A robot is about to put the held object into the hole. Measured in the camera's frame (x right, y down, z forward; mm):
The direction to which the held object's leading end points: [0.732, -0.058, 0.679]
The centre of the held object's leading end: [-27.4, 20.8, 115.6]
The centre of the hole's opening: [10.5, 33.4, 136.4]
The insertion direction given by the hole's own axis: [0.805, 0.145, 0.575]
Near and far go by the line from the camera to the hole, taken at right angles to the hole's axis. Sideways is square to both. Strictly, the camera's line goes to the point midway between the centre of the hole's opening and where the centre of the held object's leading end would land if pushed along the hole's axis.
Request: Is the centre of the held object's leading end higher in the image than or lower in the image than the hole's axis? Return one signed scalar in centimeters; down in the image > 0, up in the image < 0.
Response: -0.7

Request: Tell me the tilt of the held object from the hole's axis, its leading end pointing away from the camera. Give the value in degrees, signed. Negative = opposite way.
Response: 6

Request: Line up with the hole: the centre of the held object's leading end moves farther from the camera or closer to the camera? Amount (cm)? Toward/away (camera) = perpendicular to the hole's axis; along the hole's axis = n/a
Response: Closer, 0.4 cm

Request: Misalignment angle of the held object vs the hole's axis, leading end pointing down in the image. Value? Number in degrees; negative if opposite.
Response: -13
